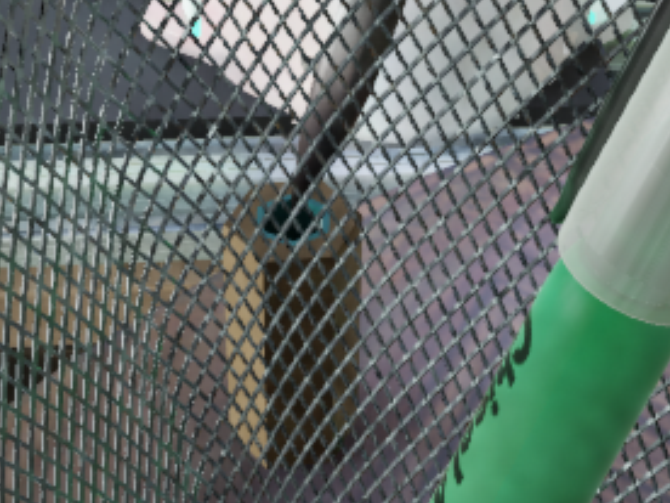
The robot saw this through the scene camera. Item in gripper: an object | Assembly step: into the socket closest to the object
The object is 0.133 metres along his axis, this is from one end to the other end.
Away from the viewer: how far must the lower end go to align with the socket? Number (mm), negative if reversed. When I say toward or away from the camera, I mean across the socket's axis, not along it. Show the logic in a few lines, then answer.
Lower end at [294, 211], socket at [292, 219]
Gap along the axis ≈ 1.7 mm
Pushed straight in, it lands at [294, 220]
Its miss has a component of 1.5 px toward the viewer
Scale that way ≈ 4.48 px/mm
Offset = 1.5 / 4.48 = 0.3 mm
Answer: 0.3

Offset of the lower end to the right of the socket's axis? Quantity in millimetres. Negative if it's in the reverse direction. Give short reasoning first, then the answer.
Lower end at [294, 211], socket at [292, 219]
Gap along the axis ≈ 1.7 mm
Pushed straight in, it lands at [294, 220]
Its miss has a component of 1.9 px to the right
Scale that way ≈ 6.92 px/mm
Offset = 1.9 / 6.92 = 0.3 mm
Answer: 0.3

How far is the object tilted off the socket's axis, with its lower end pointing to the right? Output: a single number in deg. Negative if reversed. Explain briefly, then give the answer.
Lower end at [294, 211]
30 mm back along its center line: [360, 35]
If it were straight, that would be at [294, 41]
The difference has a component of 67.1 px to the right
At about 7.38 px/mm, that's 67.1 / 7.38 = 9.1 mm
Its back end leans asin(9.1 / 30) = 18° that way, so its lower end points to the left
Answer: -18

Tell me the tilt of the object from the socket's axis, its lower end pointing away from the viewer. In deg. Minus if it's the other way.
-7
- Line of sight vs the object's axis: 59°
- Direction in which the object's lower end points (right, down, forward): [-0.35, 0.83, 0.44]
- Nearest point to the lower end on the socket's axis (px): [292, 210]
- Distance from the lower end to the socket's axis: 0.4 mm
